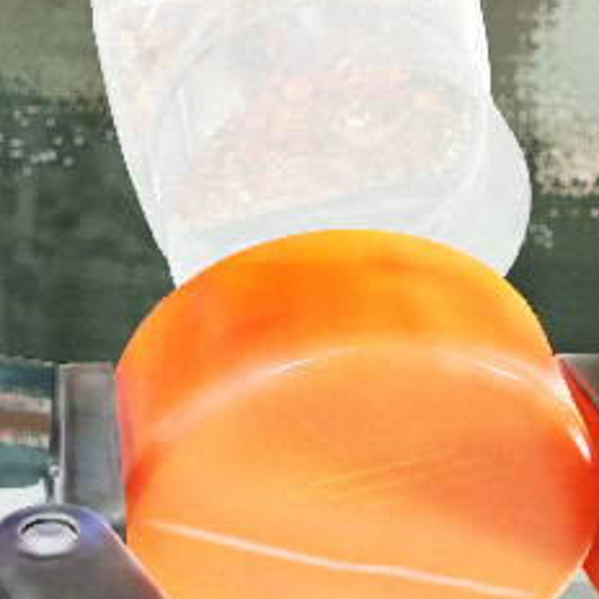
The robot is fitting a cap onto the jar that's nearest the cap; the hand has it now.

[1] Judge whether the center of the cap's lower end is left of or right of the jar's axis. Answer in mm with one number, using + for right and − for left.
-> -9.8
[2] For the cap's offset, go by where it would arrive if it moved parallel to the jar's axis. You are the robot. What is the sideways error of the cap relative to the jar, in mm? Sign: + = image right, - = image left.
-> -9.8 mm
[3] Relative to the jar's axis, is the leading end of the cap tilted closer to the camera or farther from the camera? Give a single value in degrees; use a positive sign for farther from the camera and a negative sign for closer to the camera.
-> 1
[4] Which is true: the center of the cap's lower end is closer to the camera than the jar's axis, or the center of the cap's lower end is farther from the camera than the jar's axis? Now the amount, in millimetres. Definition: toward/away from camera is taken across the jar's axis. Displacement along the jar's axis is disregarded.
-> Farther, 7.5 mm
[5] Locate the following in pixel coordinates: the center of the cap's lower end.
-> [326, 407]
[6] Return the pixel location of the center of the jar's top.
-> [349, 229]
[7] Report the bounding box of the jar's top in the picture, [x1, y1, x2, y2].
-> [167, 68, 531, 368]
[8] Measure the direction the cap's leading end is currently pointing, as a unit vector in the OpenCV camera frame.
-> [-0.04, -0.52, 0.85]
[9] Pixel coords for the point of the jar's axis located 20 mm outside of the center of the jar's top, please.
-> [382, 322]
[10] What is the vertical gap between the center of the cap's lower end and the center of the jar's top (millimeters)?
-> 23.8 mm
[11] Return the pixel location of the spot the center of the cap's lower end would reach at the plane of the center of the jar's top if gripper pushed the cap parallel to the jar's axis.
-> [293, 291]
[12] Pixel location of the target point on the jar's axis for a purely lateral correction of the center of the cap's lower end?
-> [389, 342]
